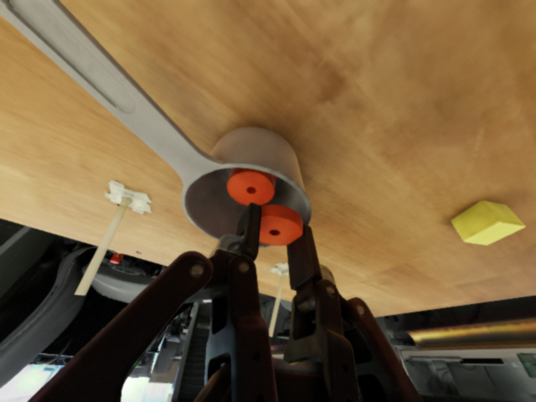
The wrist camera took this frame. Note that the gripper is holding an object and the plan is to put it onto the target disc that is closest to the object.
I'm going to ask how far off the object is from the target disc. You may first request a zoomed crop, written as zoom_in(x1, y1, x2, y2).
zoom_in(190, 130, 350, 290)
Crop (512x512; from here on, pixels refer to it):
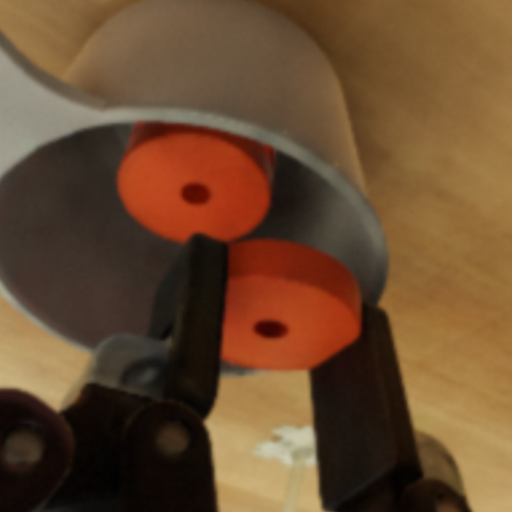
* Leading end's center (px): (272, 290)
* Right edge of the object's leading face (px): (357, 302)
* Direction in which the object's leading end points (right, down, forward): [0.10, -0.76, 0.64]
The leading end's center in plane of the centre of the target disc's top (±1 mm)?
No
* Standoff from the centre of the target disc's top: 24.9 mm
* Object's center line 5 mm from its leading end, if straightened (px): (271, 309)
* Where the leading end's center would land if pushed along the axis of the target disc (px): (275, 209)
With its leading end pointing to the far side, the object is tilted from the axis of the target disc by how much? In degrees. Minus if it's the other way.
-3
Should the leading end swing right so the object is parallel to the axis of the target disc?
No
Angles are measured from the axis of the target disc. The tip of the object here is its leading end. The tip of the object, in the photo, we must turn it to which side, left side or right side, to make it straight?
left
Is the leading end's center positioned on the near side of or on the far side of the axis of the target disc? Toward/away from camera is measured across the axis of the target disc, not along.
Far side
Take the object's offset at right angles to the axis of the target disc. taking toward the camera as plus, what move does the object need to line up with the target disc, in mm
+1.7 mm
